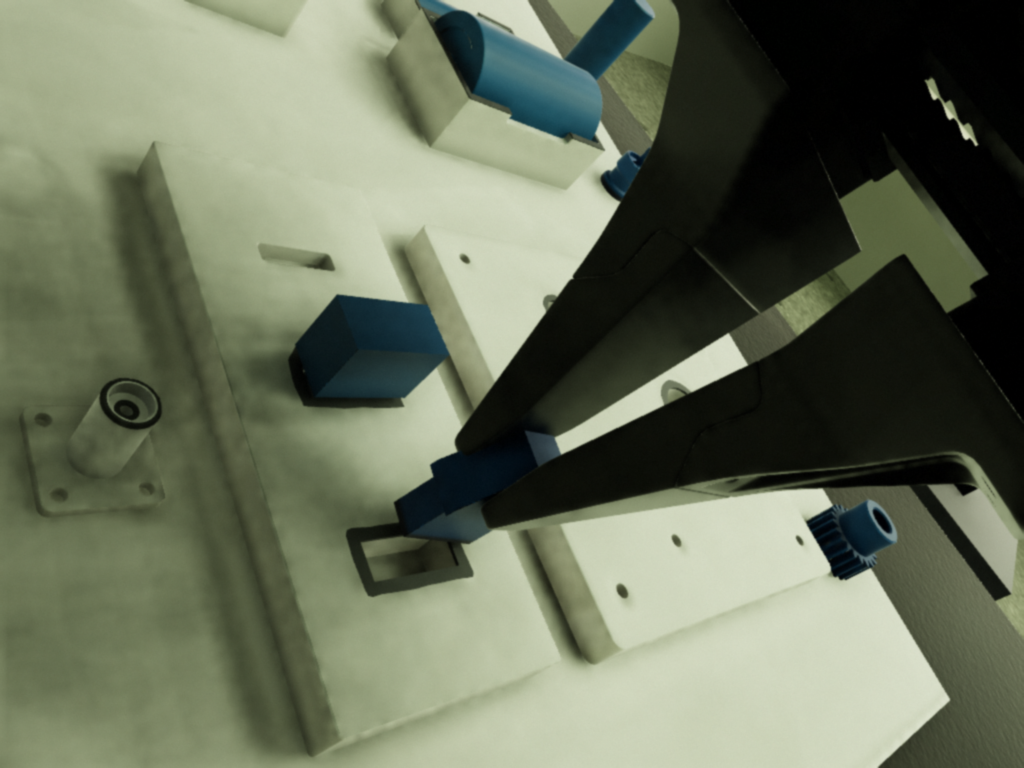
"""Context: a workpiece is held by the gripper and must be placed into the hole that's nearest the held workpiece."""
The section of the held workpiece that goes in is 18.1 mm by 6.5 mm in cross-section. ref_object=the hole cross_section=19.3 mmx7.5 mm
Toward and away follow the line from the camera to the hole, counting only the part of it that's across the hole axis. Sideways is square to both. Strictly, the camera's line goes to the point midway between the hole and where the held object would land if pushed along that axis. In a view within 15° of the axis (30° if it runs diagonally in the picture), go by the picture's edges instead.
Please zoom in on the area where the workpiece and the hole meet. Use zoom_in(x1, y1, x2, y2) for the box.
zoom_in(270, 420, 590, 740)
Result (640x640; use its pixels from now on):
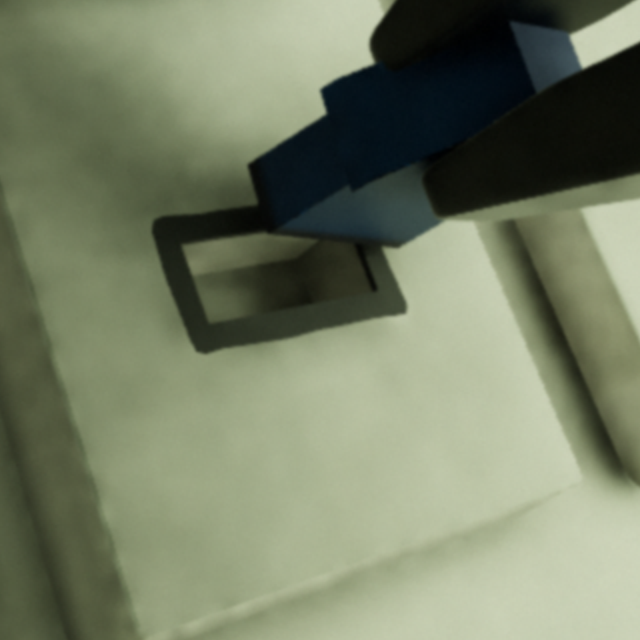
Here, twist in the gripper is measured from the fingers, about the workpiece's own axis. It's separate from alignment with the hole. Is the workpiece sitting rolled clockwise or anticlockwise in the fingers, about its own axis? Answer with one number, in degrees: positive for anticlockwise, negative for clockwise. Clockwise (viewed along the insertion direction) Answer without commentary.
-5
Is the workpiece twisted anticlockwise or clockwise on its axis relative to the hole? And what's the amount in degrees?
6° clockwise
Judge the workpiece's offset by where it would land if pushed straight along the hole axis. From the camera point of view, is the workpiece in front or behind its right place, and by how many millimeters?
Behind, 5.2 mm
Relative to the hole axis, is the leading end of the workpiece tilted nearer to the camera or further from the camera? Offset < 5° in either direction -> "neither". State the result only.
nearer
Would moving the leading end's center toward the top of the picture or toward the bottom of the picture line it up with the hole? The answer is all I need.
down
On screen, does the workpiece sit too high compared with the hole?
Yes
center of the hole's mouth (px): [283, 267]
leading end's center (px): [325, 207]
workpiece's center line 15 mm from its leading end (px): [455, 129]
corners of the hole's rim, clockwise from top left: [178, 241], [349, 216], [379, 292], [208, 325]
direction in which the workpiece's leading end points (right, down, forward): [-0.77, 0.51, 0.39]
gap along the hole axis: 3.2 mm
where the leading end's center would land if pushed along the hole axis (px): [305, 224]
